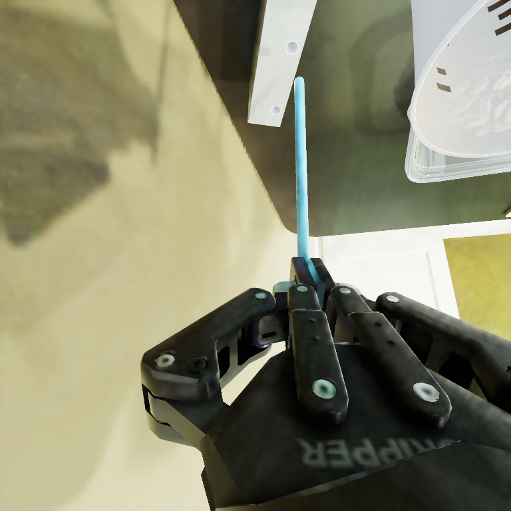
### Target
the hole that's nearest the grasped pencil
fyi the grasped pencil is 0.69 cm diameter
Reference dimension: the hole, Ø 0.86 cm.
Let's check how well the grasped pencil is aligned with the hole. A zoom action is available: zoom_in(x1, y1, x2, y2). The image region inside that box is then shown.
zoom_in(240, 20, 350, 130)
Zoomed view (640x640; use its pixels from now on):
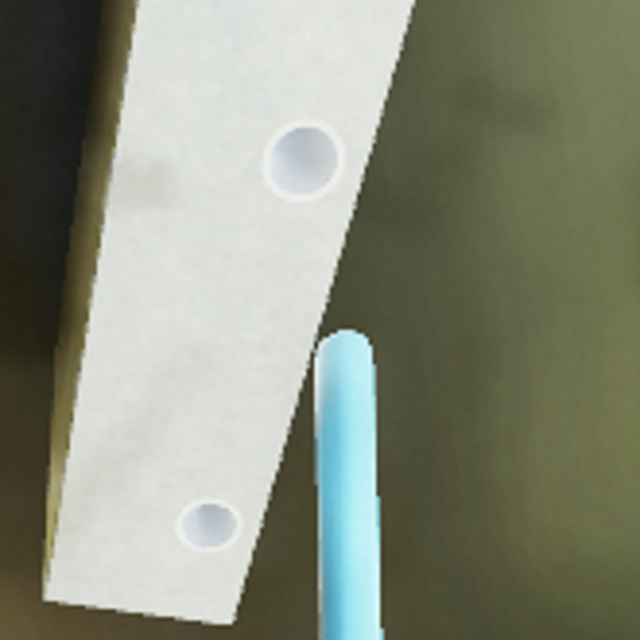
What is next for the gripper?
Tilt the grasped pencil's back end 6.1 degrees towards the camera, pivoting on its leading end. Shift the grasped pencil 4.4 mm left and 4.7 mm towards the camera. Then push it straight in.
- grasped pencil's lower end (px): (343, 350)
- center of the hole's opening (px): (303, 161)
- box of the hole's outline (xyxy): [269, 126, 337, 195]
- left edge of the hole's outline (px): (269, 166)
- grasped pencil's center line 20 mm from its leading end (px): (346, 487)
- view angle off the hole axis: 34.4 degrees
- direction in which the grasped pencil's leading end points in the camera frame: [0.02, -0.97, 0.25]
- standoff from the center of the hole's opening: 27.6 mm
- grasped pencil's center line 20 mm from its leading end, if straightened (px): (347, 473)
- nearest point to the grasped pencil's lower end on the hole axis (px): (306, 319)
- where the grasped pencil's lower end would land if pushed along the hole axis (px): (339, 193)
